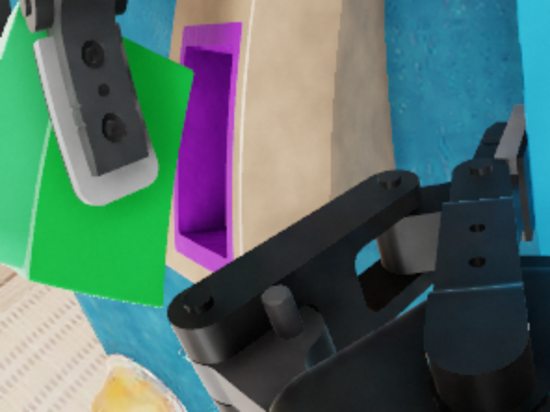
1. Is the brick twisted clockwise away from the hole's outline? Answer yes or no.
No

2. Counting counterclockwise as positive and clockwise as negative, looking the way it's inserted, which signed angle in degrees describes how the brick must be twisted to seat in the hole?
-12°

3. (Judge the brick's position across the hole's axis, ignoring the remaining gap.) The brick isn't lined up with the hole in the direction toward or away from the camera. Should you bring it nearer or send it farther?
Farther

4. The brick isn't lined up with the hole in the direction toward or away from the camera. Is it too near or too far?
Too near

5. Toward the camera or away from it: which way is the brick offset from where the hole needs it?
Toward

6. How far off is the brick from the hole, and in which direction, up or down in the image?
12 mm down

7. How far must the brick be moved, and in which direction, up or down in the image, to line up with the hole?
12 mm up

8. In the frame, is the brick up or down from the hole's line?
It's down from the line in the frame.

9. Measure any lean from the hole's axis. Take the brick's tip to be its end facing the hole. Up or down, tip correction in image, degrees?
Up 15°

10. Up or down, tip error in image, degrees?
Down 15°
